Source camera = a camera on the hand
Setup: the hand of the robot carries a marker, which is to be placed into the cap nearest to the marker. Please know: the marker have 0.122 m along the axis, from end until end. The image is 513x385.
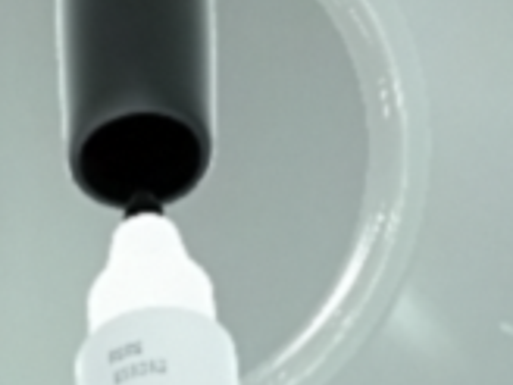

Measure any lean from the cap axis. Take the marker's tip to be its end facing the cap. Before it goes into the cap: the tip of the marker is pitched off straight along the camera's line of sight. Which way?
Away from the lens
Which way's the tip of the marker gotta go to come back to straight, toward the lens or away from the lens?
Toward
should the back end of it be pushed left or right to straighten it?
left
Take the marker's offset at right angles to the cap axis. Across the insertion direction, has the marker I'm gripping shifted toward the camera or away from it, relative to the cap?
It has shifted toward the camera.
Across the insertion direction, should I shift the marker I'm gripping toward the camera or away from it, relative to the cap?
I should shift it away from the camera.
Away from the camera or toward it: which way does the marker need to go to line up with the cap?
away
